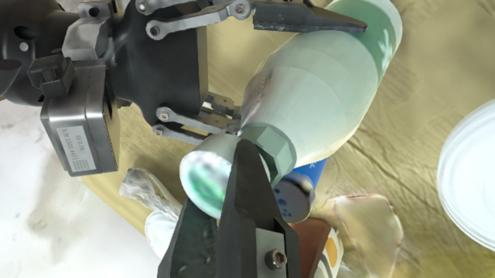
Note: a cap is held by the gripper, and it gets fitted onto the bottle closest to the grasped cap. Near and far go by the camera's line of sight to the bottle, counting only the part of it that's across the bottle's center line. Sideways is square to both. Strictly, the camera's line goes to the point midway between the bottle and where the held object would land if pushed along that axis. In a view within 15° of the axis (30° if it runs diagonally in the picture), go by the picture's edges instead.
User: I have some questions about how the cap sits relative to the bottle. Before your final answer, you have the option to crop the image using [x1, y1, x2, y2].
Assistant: [160, 90, 300, 230]
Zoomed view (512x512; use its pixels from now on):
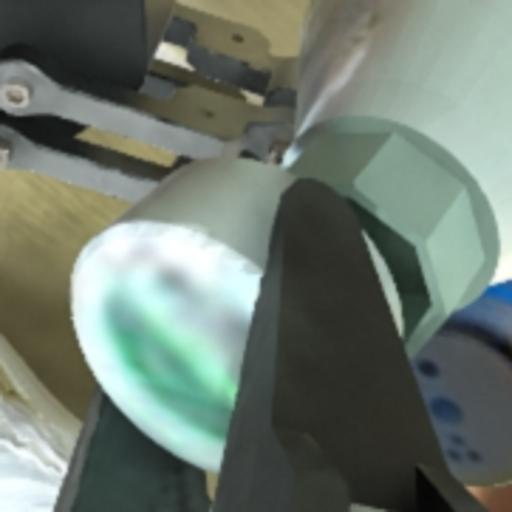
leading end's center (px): [271, 282]
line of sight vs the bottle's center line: 46 degrees
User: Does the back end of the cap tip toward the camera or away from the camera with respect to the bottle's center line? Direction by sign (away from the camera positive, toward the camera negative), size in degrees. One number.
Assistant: -1
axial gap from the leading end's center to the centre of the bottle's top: 9.5 mm
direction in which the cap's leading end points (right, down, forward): [0.48, -0.48, 0.73]
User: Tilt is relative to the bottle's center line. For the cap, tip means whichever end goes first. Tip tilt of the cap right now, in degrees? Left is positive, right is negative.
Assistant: -3°
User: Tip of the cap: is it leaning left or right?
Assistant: Right.
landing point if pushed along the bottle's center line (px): [312, 231]
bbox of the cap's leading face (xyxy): [149, 153, 405, 400]
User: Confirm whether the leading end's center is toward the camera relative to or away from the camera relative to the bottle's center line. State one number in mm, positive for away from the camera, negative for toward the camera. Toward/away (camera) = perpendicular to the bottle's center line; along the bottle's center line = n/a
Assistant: -2.9
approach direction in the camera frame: [0.44, -0.52, 0.73]
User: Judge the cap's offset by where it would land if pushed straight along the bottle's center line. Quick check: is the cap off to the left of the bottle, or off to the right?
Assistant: It's off to the left.
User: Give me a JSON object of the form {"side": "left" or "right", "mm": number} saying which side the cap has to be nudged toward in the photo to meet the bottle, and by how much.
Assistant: {"side": "right", "mm": 5.4}
